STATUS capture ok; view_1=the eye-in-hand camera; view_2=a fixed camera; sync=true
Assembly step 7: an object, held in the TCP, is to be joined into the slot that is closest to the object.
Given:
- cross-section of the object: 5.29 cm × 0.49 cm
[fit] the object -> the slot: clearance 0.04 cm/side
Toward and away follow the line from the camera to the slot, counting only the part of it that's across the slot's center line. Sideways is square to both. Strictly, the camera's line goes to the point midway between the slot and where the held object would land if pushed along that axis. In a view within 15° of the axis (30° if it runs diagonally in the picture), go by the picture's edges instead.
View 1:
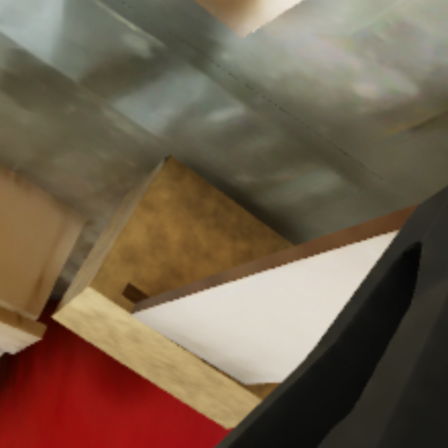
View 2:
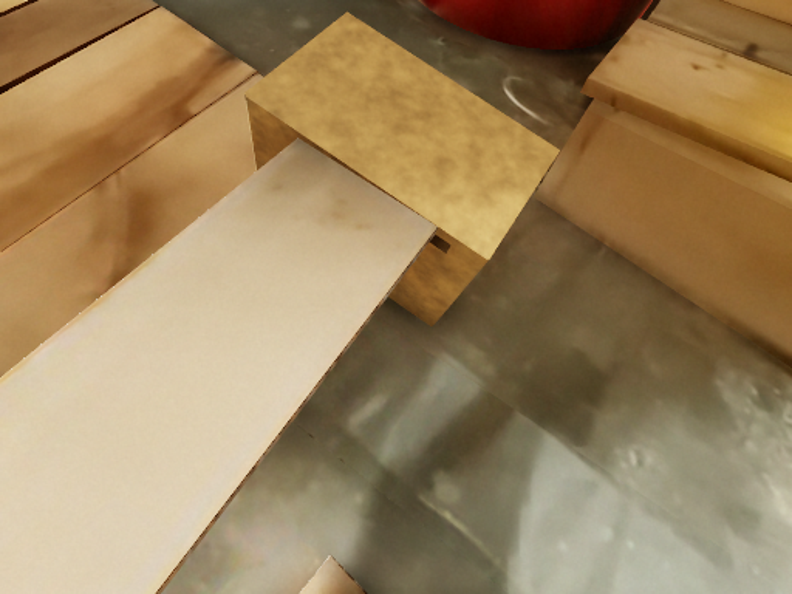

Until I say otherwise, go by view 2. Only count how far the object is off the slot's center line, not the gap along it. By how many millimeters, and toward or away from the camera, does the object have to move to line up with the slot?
2.5 mm away from the camera.
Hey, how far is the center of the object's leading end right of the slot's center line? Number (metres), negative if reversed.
-0.0067
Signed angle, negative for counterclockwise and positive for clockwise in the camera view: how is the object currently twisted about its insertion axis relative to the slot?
-2°
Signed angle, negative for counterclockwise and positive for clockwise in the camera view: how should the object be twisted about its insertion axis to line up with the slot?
2°
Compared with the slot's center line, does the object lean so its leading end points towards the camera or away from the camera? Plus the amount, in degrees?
away, 8°
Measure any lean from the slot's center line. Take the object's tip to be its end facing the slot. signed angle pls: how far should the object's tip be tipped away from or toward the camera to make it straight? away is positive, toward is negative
-8°
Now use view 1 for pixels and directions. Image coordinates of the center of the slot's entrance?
[183, 327]
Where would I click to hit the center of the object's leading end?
[190, 344]
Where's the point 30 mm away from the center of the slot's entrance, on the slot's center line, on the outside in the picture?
[216, 311]
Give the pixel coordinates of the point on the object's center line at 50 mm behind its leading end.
[238, 335]
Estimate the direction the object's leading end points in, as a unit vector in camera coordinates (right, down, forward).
[-0.54, 0.07, 0.84]
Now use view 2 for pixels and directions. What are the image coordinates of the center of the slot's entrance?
[380, 202]
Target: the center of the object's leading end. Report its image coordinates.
[366, 185]
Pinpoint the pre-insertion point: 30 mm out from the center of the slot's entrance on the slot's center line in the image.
[323, 267]
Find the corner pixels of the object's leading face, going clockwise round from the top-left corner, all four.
[297, 137], [439, 225], [434, 234], [297, 149]
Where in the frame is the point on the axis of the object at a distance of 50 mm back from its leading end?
[262, 293]
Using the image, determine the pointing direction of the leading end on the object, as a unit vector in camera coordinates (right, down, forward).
[0.49, -0.68, 0.54]
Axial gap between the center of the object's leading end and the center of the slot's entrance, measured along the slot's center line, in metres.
0.0005 m
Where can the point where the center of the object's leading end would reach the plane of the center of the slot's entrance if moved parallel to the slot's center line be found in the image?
[367, 184]
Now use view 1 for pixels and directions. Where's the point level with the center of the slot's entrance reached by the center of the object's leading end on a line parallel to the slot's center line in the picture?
[190, 345]
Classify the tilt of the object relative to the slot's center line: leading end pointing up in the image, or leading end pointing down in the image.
up
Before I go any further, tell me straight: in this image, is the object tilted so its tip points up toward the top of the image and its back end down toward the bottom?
Yes
